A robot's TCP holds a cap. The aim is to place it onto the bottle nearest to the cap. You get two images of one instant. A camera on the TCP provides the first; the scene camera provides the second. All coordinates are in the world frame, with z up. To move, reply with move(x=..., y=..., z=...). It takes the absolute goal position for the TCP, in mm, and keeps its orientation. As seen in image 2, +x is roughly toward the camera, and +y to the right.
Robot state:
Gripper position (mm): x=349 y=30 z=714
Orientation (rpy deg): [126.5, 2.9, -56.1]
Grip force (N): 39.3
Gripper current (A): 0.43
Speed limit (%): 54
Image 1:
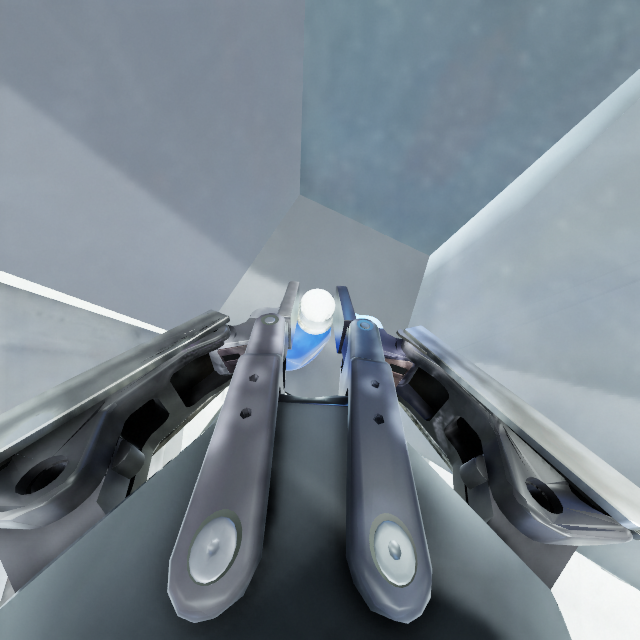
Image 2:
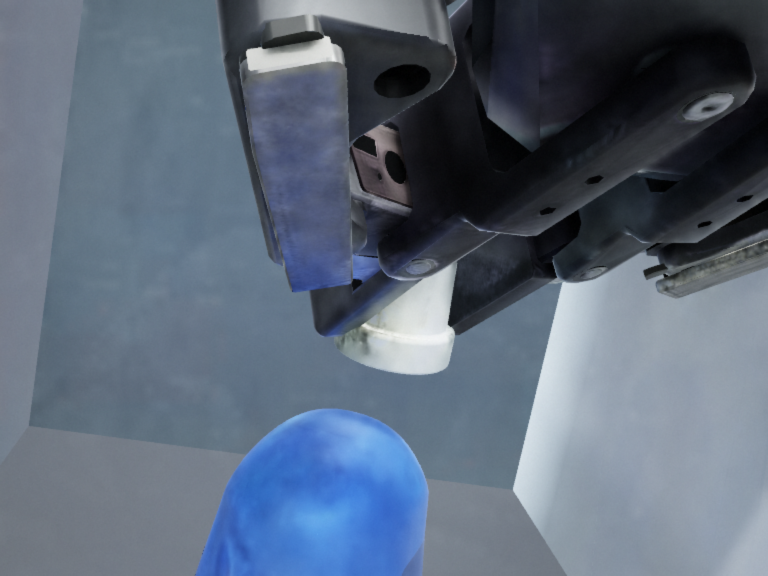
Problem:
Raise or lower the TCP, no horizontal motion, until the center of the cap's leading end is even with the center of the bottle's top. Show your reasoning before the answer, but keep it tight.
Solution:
Now at x=349 y=30 z=714
Move by x=0 y=0 z=-14
x: 349 + 0 = 349
y: 30 + 0 = 30
z: 714 - 14 = 700
So: move(x=349, y=30, z=700)
